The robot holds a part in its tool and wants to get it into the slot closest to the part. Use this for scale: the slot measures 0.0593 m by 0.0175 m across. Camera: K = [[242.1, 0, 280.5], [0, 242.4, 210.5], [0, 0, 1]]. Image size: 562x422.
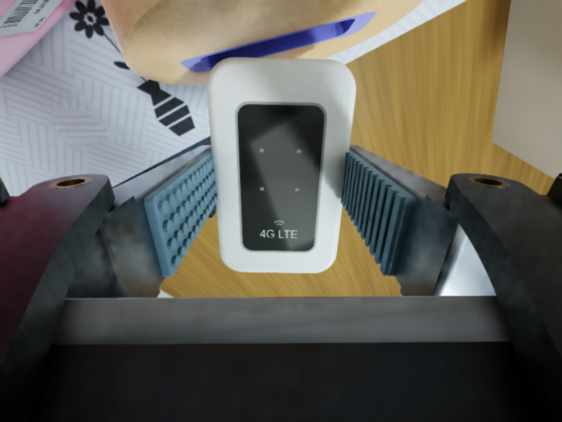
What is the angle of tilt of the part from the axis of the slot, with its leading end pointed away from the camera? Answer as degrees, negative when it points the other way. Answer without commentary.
-1
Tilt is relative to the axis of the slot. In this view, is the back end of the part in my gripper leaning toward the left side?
Yes
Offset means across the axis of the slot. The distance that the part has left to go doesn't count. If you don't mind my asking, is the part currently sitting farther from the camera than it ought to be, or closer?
closer
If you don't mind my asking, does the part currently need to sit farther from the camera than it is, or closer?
farther
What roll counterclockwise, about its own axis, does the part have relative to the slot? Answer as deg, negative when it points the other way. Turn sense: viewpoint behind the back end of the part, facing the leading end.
2
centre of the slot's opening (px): x=276, y=45
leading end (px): x=282, y=60
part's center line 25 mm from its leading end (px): x=280, y=129
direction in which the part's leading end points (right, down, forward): [0.02, -0.93, -0.36]
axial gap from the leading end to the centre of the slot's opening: 6.7 mm
